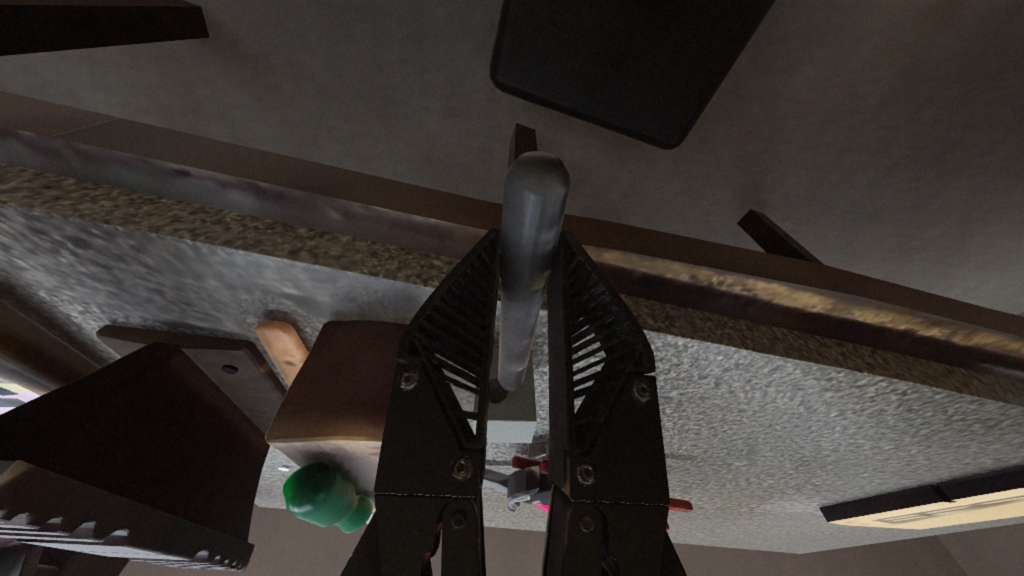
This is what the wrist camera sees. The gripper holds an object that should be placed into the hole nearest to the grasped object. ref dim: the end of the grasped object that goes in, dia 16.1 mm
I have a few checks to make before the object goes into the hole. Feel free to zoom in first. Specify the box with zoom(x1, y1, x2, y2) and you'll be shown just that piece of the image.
zoom(440, 310, 570, 440)
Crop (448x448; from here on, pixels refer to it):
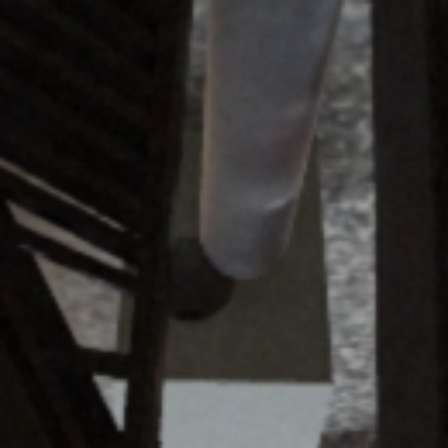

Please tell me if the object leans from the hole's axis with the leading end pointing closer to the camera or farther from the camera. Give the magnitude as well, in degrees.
8° farther

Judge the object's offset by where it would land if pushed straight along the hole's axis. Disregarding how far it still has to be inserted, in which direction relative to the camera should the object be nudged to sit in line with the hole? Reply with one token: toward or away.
away
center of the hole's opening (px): (191, 277)
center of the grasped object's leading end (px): (243, 240)
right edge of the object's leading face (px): (284, 243)
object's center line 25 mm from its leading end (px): (251, 179)
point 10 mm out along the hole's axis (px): (191, 251)
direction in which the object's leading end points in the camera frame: [-0.06, 0.63, 0.77]
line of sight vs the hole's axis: 28°
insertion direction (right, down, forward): [-0.05, 0.73, 0.68]
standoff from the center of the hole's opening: 0.021 m
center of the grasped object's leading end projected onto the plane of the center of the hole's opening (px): (237, 298)
